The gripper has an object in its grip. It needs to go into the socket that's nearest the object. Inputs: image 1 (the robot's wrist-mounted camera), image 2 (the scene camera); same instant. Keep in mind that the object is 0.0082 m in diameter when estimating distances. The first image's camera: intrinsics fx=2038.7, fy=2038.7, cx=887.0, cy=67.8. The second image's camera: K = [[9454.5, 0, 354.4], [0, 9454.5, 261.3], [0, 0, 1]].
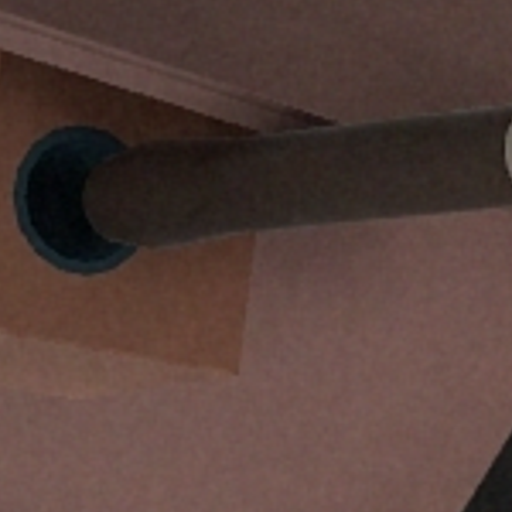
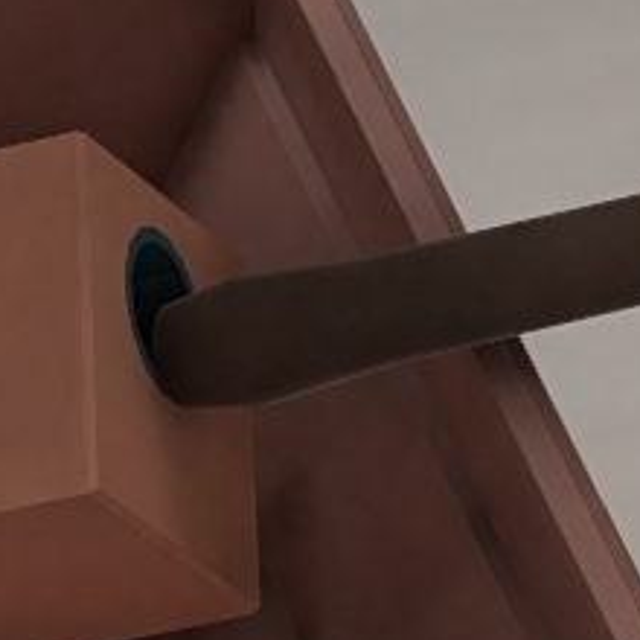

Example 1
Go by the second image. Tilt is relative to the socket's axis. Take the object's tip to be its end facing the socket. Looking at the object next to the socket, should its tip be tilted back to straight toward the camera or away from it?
Its tip should be tilted back toward the camera.
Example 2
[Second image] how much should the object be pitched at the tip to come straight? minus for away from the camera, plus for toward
+4°
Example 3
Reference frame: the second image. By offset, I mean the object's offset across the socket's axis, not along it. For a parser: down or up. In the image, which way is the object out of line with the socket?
down
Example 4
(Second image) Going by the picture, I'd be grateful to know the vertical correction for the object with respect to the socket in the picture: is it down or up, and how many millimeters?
Up, 2.8 mm
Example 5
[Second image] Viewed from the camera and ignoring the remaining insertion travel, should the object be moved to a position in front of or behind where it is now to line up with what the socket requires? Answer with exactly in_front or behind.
behind
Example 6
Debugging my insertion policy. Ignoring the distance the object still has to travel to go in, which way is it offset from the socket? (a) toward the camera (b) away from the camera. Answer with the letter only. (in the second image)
a
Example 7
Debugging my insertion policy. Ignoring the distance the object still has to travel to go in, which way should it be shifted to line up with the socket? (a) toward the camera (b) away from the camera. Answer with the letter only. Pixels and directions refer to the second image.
b
